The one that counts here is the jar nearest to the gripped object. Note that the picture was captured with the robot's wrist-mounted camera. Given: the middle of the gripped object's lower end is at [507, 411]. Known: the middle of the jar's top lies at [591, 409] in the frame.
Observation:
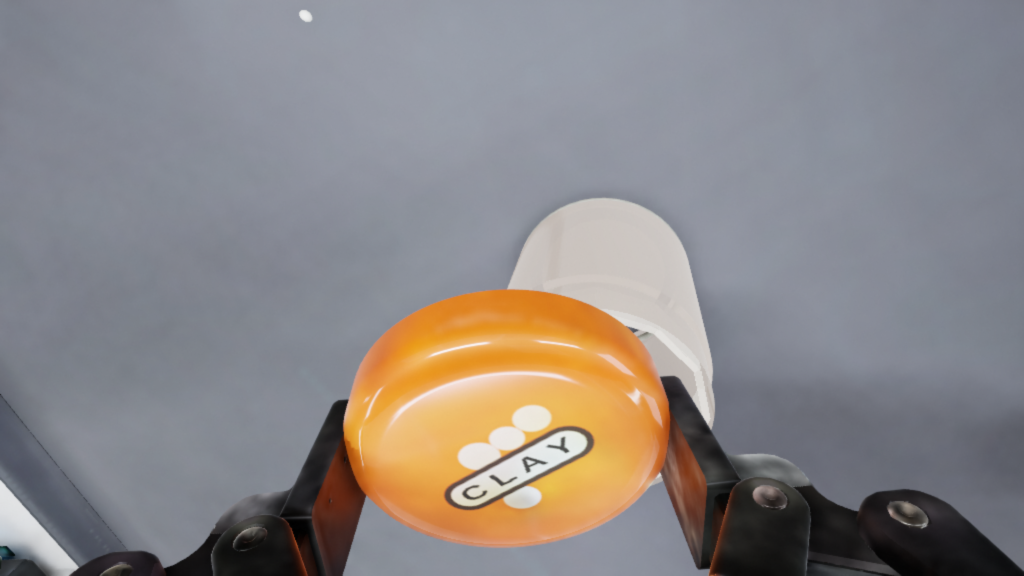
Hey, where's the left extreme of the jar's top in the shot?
[480, 388]
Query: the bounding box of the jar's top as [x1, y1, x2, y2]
[480, 312, 709, 490]
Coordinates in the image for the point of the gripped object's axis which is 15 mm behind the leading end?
[509, 463]
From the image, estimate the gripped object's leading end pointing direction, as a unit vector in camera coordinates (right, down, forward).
[-0.04, -0.57, 0.82]
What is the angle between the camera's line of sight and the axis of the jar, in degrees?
40 deg
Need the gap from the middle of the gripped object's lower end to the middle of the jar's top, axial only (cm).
2.50 cm
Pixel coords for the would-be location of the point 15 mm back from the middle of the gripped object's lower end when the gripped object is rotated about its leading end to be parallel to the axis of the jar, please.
[495, 457]
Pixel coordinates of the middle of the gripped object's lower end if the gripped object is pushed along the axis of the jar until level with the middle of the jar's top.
[523, 351]
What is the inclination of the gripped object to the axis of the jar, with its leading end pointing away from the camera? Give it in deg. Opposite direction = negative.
-6
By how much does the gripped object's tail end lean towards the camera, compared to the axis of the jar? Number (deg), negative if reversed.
-6
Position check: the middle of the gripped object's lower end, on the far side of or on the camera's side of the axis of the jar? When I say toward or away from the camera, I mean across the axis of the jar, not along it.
camera's side
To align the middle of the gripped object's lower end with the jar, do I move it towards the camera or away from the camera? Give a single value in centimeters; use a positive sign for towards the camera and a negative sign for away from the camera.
-1.58
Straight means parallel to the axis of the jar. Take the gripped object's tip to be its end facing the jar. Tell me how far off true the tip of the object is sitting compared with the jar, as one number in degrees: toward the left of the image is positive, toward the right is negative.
13°
